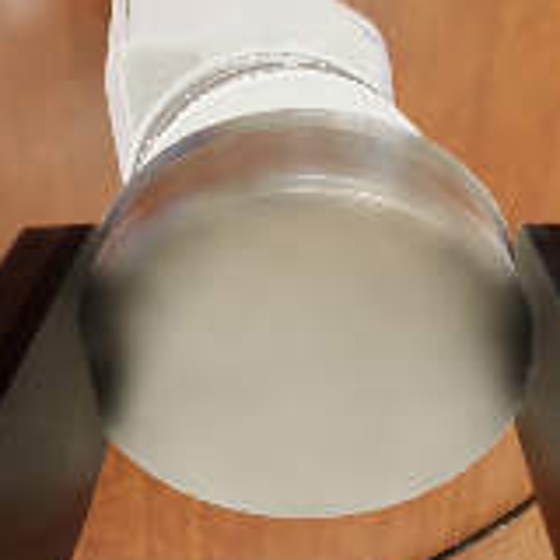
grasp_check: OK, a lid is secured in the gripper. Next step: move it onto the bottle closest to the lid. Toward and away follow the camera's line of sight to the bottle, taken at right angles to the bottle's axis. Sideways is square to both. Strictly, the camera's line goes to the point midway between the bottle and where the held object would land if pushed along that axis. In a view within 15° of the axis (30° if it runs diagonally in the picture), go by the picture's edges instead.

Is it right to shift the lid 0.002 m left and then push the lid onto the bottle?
No. That move goes the wrong way. Swing the lid's back end 14.6° right, pivoting on its leading end. Move the lid 0.002 m right. Then slide it straight on.
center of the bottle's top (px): (294, 237)
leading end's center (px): (303, 294)
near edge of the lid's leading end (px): (222, 116)
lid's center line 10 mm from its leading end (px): (302, 363)
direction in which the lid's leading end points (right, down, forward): [0.01, -0.49, 0.87]
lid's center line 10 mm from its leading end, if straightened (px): (326, 352)
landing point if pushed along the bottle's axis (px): (281, 242)
